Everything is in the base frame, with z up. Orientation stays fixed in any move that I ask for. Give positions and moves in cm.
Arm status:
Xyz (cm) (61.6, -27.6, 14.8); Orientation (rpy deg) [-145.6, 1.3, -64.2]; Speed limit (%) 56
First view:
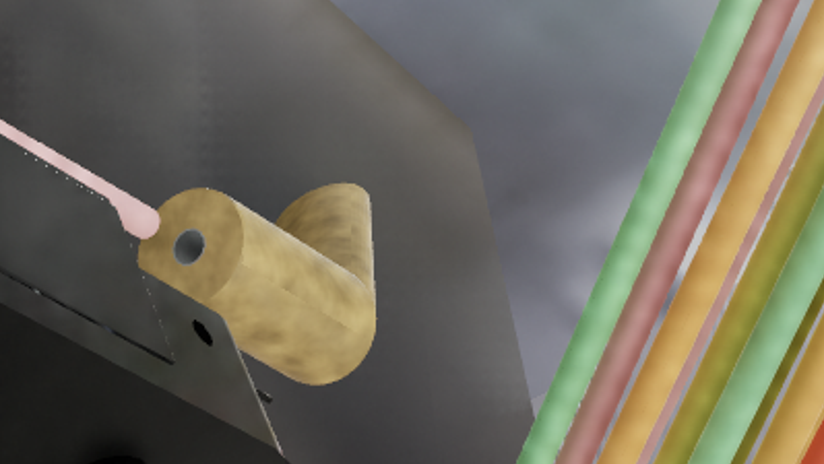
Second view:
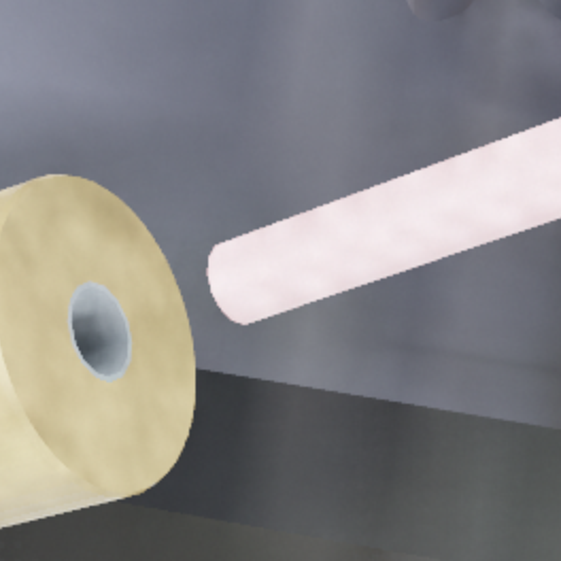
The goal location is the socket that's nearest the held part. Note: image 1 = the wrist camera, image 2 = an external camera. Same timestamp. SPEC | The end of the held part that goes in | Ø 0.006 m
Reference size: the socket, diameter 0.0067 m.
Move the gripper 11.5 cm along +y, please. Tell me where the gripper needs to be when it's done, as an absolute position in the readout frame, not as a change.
(61.6, -16.1, 14.8)
